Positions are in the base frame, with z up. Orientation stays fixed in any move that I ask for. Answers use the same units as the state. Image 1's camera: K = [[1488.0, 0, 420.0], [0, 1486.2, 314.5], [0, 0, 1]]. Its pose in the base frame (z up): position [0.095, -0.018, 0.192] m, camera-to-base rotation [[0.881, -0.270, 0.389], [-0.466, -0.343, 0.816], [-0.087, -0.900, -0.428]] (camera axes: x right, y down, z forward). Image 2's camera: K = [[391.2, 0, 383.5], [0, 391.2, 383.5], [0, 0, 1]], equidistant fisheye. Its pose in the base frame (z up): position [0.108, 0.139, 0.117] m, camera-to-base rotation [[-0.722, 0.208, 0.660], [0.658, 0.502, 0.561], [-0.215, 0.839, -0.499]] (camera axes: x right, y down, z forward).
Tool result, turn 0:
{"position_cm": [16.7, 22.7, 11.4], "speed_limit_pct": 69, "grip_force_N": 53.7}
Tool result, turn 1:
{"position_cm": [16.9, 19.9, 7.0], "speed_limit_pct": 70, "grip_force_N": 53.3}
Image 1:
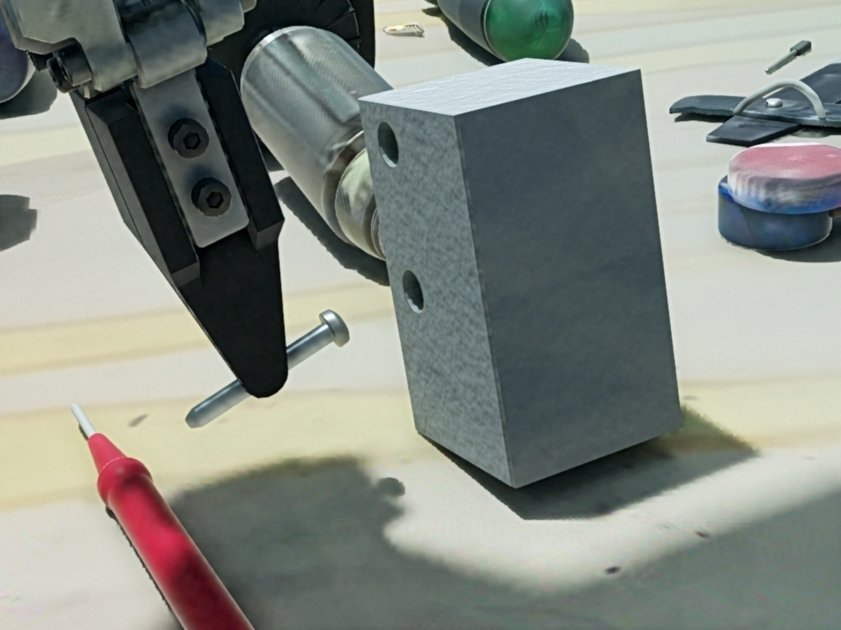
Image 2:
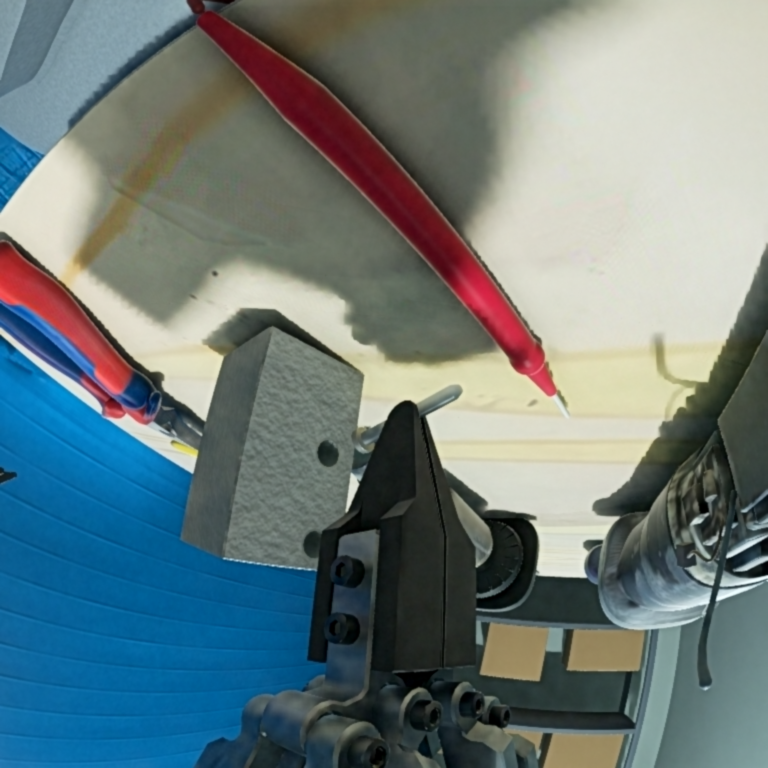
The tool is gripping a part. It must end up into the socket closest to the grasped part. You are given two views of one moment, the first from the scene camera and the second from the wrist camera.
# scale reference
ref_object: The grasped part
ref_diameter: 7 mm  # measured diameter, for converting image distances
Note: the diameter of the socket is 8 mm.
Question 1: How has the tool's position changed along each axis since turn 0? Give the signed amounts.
[0.2, -2.8, -4.4]
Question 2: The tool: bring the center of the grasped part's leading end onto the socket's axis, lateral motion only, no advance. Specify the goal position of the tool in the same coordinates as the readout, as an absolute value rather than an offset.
[16.9, 20.2, 7.1]
